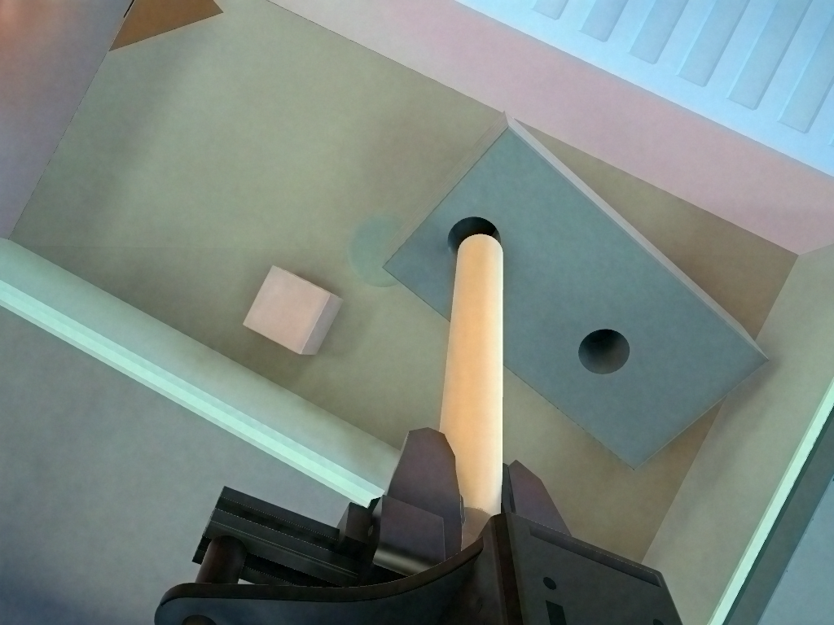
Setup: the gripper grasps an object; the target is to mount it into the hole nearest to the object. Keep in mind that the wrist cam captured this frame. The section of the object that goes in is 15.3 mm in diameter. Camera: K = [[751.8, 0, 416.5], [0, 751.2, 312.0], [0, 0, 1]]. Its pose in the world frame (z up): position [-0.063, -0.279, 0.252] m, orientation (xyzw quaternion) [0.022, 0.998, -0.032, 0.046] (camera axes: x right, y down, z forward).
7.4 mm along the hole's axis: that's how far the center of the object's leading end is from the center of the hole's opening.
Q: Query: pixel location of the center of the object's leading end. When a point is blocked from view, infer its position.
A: (480, 253)
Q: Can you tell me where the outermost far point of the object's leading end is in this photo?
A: (481, 272)
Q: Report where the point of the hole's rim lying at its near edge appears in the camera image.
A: (472, 216)
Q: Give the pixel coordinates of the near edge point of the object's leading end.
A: (479, 233)
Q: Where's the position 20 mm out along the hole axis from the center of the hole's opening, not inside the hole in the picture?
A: (474, 262)
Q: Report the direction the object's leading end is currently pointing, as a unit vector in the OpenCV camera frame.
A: [0.09, -0.56, 0.82]
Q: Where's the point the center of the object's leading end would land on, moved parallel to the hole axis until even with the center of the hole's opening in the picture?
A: (479, 246)
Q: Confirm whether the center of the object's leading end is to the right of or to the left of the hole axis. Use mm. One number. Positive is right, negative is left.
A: +2.0
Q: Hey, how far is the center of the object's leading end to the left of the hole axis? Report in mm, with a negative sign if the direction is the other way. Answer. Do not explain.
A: -2.0
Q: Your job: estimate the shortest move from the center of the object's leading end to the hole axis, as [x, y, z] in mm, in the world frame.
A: [2.0, -1.3, 0.7]
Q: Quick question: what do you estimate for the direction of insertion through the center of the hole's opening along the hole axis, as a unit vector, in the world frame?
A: [0.00, -0.46, -0.89]
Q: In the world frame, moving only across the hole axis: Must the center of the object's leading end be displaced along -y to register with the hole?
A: yes
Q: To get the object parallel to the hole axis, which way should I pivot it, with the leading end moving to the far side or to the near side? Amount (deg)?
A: far side, 10 degrees
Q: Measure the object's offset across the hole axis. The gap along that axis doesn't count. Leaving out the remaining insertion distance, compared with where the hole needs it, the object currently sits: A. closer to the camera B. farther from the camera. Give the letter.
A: B
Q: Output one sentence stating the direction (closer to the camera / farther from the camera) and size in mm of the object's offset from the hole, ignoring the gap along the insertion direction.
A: The object is 1.5 mm farther from the camera.
